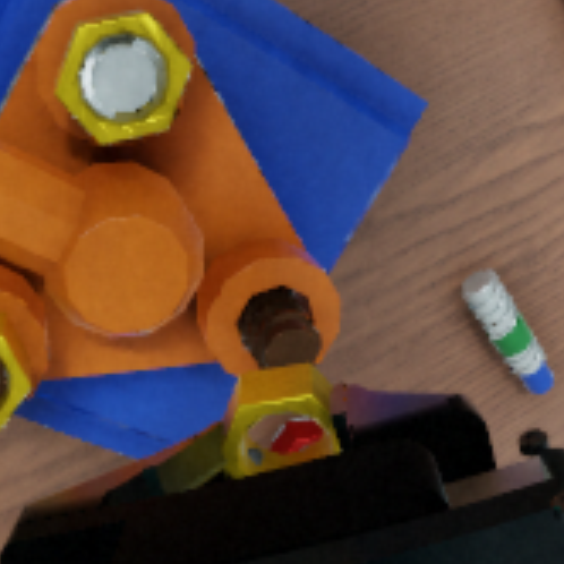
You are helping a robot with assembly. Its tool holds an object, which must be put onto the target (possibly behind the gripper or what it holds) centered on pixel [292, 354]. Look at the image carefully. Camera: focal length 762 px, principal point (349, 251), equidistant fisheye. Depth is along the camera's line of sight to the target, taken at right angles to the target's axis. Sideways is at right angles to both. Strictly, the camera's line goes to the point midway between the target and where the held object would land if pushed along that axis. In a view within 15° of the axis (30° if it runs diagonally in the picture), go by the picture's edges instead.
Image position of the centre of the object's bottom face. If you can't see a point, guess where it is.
(285, 417)
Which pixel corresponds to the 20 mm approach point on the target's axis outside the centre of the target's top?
(315, 389)
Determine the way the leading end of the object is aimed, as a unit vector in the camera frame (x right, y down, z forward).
[-0.09, -0.34, 0.94]
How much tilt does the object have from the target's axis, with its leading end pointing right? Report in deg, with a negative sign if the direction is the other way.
14
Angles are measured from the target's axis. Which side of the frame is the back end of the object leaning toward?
Left
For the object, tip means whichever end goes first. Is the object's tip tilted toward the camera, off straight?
No.
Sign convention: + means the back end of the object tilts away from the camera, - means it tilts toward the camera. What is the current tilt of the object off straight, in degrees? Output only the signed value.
-8
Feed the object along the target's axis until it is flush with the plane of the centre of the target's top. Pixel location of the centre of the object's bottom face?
(258, 368)
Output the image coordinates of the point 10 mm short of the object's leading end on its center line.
(286, 439)
